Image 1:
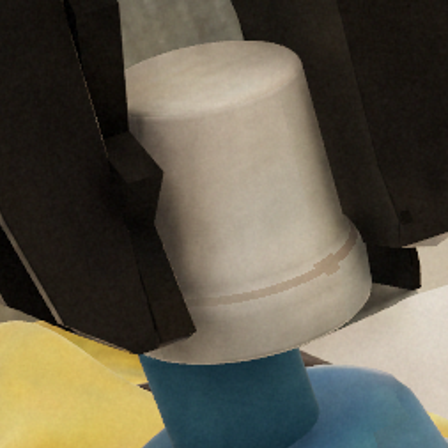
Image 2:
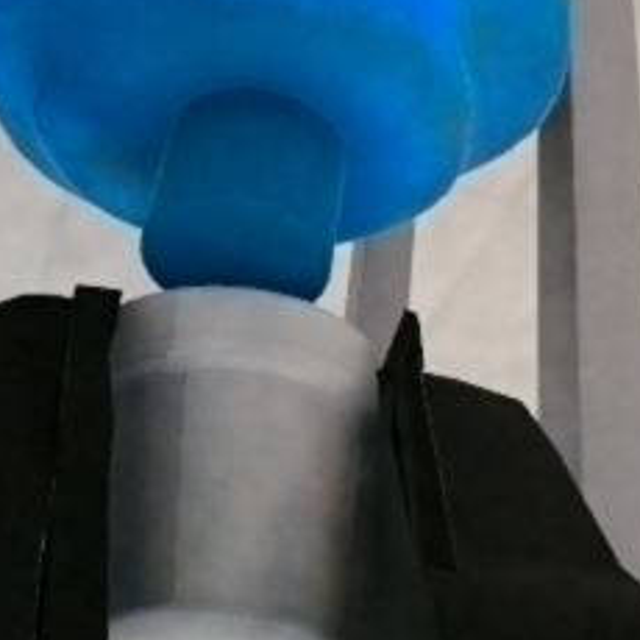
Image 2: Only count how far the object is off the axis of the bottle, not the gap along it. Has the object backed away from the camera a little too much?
Yes
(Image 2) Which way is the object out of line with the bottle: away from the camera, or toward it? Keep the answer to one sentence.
It is out of line away from the camera.
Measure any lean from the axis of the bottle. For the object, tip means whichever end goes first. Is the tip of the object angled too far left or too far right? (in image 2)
Too far left
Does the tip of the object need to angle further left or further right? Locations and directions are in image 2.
Further right
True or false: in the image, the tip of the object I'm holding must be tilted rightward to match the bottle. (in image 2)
True
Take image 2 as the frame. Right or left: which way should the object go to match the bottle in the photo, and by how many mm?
Left, 1 mm
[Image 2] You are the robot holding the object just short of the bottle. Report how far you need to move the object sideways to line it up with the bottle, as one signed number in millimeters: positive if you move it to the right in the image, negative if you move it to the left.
-1 mm
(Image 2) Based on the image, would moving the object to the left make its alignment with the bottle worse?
No
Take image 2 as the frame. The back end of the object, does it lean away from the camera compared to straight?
Yes
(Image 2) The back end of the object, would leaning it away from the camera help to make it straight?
No
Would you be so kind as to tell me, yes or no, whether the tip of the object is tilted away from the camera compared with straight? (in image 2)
No
